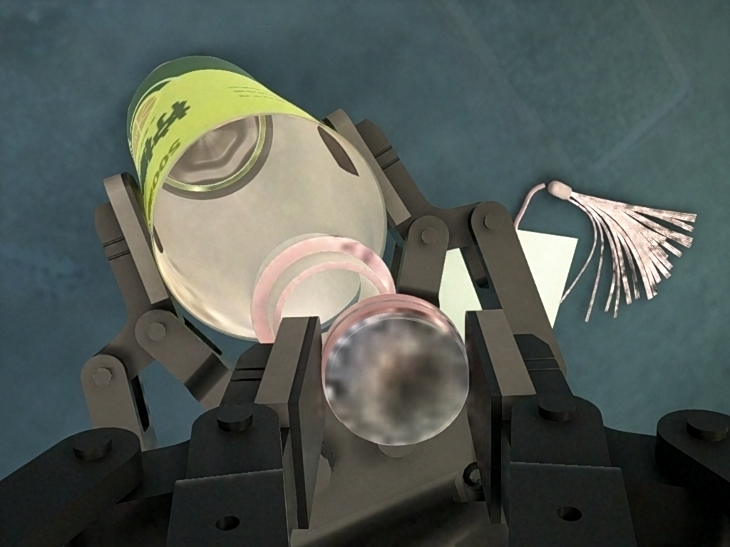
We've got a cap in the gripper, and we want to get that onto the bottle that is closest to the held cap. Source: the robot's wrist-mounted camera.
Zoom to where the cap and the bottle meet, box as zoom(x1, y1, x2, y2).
zoom(220, 120, 590, 490)
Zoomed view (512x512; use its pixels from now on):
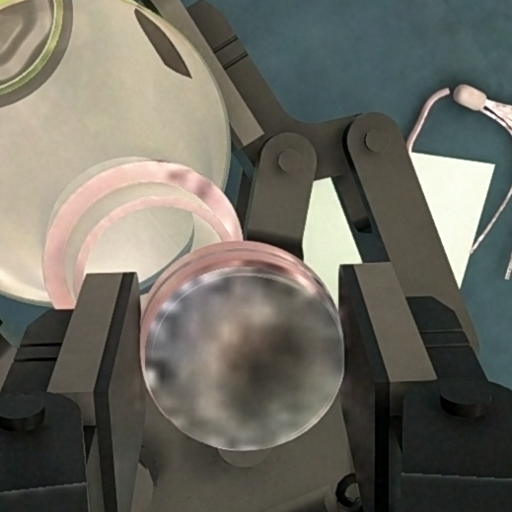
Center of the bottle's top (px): (157, 276)
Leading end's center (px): (239, 336)
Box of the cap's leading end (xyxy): [139, 240, 340, 427]
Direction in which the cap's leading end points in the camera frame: [0.03, -0.28, 0.96]
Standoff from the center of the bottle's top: 1.21 cm
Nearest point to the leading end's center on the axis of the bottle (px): (176, 308)
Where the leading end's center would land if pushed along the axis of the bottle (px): (217, 303)

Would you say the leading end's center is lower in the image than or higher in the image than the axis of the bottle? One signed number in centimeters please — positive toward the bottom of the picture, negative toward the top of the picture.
0.52

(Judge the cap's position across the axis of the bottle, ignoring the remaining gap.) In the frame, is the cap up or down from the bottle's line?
It's down from the line in the frame.

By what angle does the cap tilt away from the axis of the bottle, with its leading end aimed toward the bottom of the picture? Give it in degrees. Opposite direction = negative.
2.7

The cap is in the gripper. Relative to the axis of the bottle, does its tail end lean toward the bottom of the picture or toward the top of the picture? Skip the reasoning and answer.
Up

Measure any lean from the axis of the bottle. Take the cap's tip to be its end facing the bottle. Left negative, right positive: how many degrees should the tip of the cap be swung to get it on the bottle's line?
-15.6°

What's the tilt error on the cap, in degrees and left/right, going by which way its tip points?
15.6° right
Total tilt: 15.9°
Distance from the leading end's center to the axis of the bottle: 1.04 cm
